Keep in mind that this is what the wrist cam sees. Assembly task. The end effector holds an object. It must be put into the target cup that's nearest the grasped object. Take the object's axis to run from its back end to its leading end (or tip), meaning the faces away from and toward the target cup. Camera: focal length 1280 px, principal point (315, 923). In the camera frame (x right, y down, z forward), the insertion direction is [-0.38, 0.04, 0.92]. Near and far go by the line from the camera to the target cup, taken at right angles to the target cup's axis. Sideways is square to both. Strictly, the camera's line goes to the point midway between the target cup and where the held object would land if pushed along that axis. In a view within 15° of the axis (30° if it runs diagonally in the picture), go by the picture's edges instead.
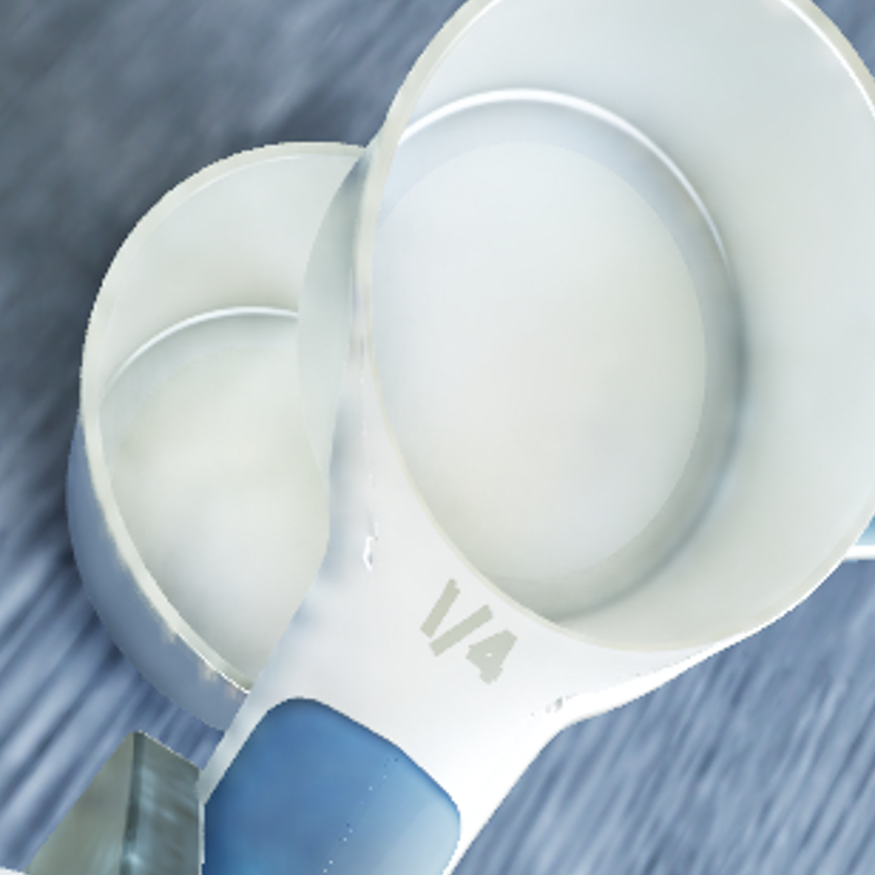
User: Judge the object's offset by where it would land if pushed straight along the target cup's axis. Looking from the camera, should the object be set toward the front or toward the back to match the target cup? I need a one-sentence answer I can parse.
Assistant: It should be set toward the front.

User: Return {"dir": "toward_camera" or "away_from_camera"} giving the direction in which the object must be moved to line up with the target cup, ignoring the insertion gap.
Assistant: {"dir": "toward_camera"}

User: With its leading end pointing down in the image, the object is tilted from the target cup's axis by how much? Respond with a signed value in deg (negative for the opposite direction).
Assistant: -9

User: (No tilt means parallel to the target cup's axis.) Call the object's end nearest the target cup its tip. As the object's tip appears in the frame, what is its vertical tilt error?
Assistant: Tip tilted up

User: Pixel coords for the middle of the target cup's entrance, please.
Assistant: (381, 442)

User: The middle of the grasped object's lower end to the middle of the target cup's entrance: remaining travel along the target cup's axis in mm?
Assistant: 8.2 mm

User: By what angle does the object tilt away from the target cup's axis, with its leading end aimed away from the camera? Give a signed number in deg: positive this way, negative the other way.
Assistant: 11

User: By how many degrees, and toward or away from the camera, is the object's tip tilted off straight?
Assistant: 11 degrees, away from the camera.

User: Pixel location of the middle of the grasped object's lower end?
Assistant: (531, 370)

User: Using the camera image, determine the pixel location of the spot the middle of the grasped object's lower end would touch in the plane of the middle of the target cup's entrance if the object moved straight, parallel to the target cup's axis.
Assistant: (492, 401)

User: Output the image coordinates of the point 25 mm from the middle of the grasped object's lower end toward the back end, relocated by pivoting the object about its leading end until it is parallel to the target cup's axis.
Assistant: (680, 247)
